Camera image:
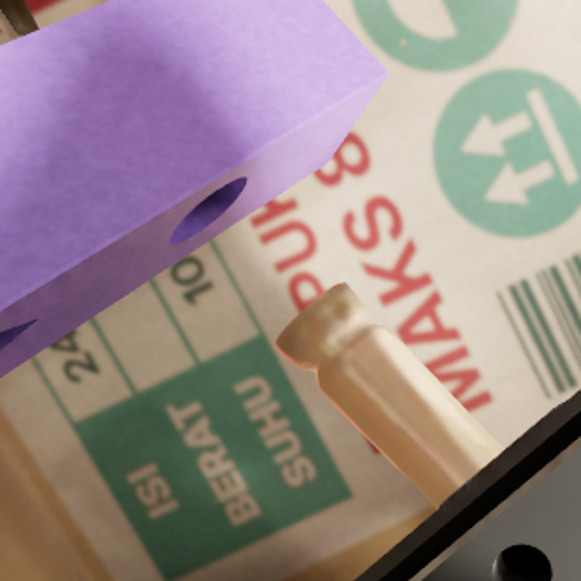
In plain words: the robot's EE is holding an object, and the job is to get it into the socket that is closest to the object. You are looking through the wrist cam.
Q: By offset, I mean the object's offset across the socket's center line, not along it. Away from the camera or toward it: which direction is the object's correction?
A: Away from the camera.
